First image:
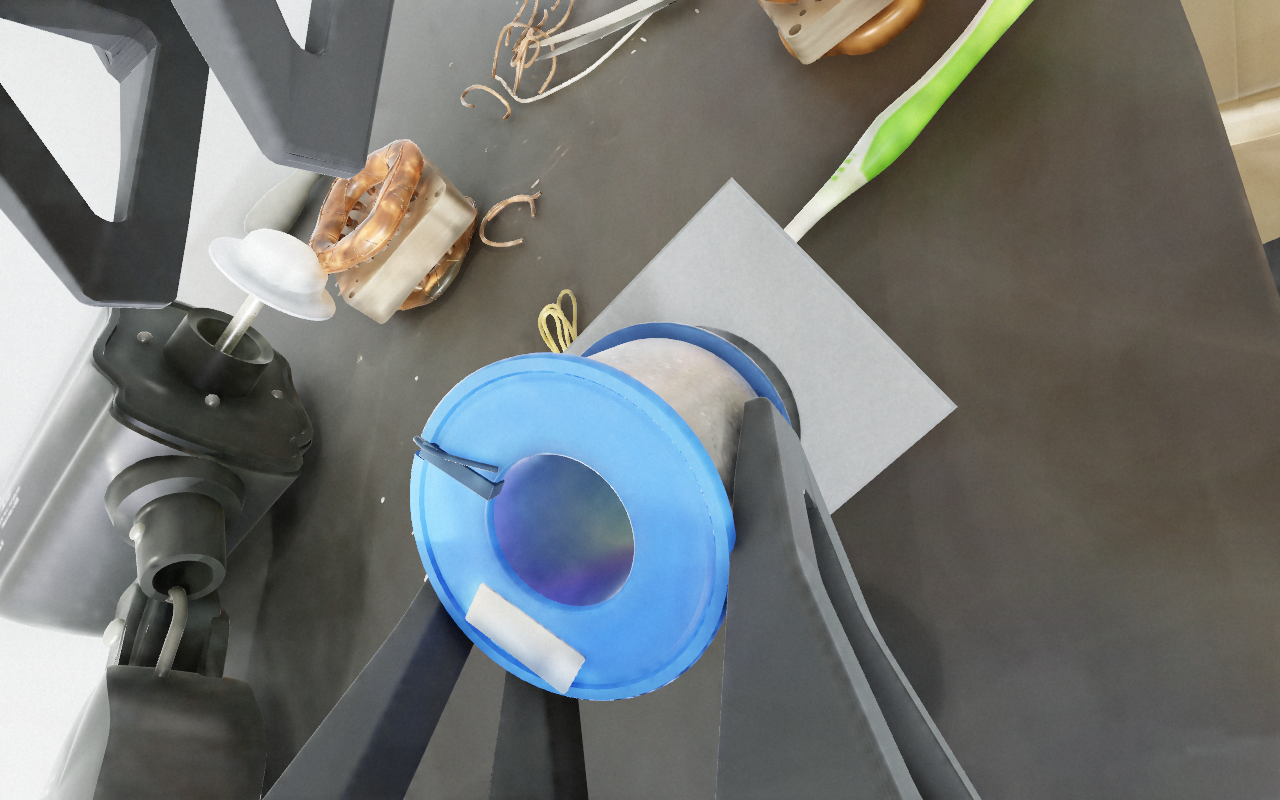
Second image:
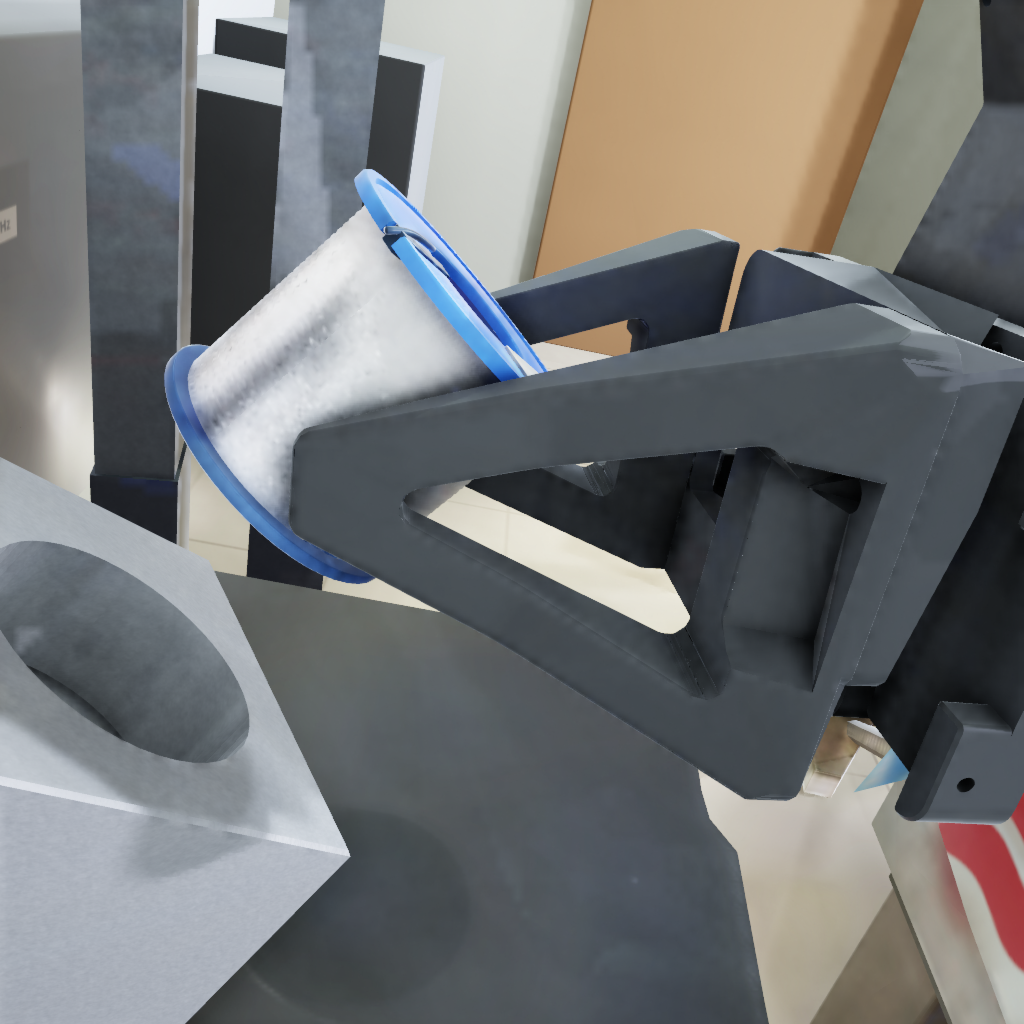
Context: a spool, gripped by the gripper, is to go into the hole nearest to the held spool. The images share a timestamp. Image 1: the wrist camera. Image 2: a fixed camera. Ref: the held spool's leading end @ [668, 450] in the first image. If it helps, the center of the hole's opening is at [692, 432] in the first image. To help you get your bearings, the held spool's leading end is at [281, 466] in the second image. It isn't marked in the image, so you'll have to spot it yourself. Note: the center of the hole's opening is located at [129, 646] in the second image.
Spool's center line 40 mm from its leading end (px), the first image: [561, 531]
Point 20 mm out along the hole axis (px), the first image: [674, 446]
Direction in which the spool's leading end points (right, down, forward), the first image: [0.39, -0.22, 0.89]
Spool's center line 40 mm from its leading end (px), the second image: [469, 306]
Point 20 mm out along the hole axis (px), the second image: [211, 558]
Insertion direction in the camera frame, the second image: [-0.69, 0.72, 0.07]
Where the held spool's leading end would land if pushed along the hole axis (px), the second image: [126, 633]
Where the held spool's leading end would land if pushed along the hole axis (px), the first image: [704, 423]

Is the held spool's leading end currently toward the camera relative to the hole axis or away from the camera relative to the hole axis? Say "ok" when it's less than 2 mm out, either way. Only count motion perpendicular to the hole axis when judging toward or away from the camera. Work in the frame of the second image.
Away

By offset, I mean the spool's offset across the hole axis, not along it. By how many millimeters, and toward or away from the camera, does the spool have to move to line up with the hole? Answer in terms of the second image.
3.0 mm toward the camera.

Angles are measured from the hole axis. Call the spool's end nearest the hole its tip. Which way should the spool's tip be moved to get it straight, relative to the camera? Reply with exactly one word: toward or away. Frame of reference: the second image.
toward

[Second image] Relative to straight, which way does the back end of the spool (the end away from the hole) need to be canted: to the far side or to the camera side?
Far side

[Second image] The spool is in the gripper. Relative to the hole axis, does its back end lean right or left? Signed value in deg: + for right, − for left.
+6

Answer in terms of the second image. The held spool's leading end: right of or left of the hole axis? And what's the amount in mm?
Left, 1.9 mm
